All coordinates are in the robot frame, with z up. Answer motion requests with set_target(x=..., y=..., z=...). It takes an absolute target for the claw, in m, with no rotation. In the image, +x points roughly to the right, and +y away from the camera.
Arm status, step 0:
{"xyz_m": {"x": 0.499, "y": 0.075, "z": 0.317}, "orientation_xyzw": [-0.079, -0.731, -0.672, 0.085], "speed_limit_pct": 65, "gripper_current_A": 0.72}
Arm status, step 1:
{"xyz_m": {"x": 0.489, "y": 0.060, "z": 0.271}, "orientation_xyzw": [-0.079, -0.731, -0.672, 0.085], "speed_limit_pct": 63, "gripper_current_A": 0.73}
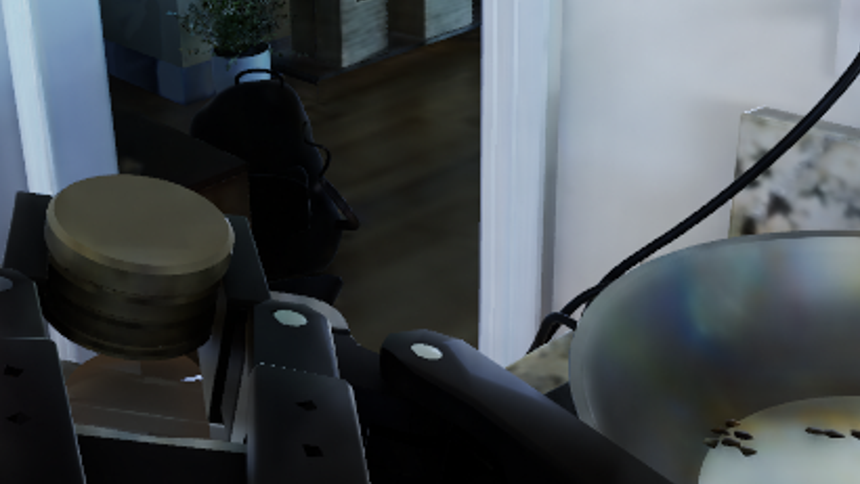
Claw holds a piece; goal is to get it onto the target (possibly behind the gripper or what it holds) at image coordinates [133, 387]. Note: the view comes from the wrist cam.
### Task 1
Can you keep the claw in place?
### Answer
set_target(x=0.489, y=0.060, z=0.271)

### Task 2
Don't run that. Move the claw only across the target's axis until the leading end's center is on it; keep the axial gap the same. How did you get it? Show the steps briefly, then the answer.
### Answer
Now at {"x": 0.489, "y": 0.060, "z": 0.271}
Move by {"x": -0.001, "y": -0.001, "z": 0.000}
x: 0.489 - 0.001 = 0.488
y: 0.060 - 0.001 = 0.059
z: 0.271 + 0.000 = 0.271
So: set_target(x=0.488, y=0.059, z=0.271)

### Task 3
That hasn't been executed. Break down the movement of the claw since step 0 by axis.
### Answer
{"x": -0.010, "y": -0.015, "z": -0.046}
